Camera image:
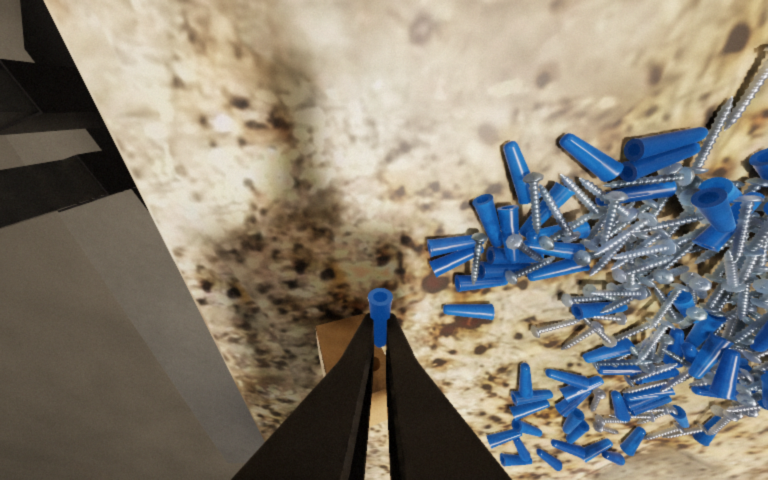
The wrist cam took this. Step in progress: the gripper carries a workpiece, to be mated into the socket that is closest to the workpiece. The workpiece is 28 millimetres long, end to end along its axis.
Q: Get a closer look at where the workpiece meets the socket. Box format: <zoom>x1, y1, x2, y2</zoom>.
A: <zoom>270, 280, 440, 450</zoom>
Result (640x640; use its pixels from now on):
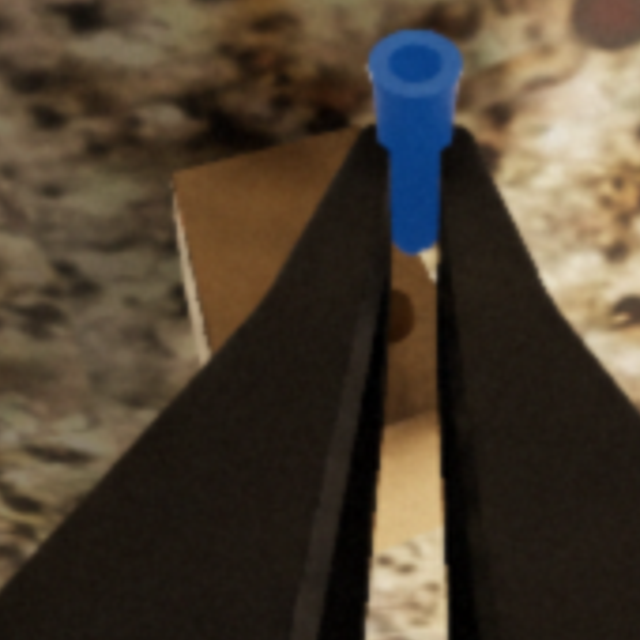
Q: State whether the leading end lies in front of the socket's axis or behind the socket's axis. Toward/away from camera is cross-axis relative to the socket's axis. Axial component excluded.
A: In front
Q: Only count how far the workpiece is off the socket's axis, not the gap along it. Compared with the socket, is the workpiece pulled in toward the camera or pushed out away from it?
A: Pulled in
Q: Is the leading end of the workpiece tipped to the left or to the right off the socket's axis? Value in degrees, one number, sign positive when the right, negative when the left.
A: 1
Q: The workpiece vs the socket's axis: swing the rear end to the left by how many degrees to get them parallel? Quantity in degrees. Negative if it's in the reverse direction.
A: -1
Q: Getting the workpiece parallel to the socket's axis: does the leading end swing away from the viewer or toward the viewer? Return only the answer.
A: Toward
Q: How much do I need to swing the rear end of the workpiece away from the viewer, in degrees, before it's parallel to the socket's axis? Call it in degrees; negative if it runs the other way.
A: 5
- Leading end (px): [414, 239]
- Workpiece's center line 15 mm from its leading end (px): [414, 150]
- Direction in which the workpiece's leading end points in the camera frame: [-0.01, 0.84, 0.54]
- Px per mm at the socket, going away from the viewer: 6.8
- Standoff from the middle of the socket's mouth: 22.3 mm
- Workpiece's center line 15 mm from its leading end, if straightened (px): [417, 141]
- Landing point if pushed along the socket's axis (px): [410, 364]
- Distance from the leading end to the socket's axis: 7.7 mm
